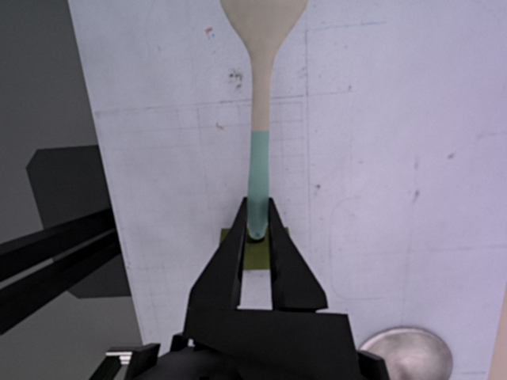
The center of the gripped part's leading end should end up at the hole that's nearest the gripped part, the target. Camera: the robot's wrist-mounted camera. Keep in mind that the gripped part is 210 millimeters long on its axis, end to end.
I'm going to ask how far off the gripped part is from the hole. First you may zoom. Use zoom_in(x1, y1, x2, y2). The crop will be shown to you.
zoom_in(200, 170, 300, 270)
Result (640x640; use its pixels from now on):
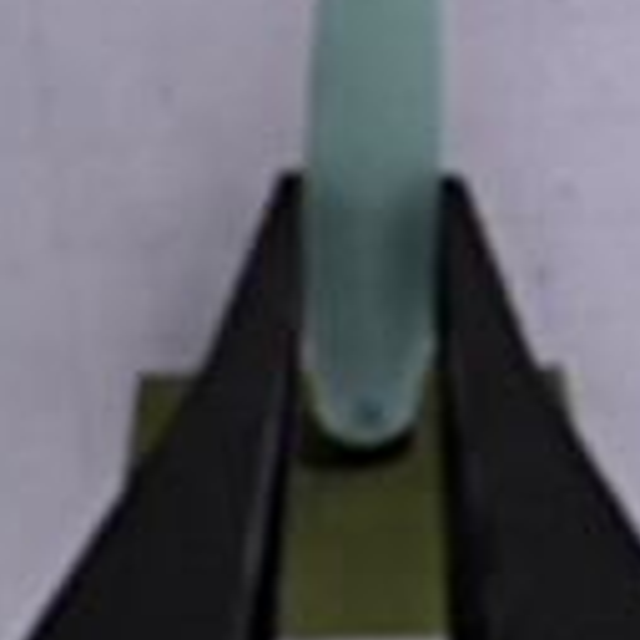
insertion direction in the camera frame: [-0.01, 0.81, 0.59]
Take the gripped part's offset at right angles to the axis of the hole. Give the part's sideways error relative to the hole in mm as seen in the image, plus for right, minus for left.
+3.3 mm
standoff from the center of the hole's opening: 6.8 mm
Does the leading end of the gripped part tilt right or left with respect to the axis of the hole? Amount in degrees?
0 degrees
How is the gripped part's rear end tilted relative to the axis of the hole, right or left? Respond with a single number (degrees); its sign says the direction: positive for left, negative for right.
0
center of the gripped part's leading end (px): (364, 436)
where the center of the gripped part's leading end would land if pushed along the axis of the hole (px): (363, 464)
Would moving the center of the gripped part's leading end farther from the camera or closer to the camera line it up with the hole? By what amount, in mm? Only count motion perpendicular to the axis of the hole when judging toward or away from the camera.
4.6 mm farther
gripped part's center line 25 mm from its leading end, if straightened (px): (369, 322)
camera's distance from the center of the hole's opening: 18.4 cm
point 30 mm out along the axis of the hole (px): (346, 307)
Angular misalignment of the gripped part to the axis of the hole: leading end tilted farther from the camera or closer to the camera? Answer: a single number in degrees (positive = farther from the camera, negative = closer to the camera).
+1
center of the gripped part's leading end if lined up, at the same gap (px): (344, 411)
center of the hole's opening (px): (343, 439)
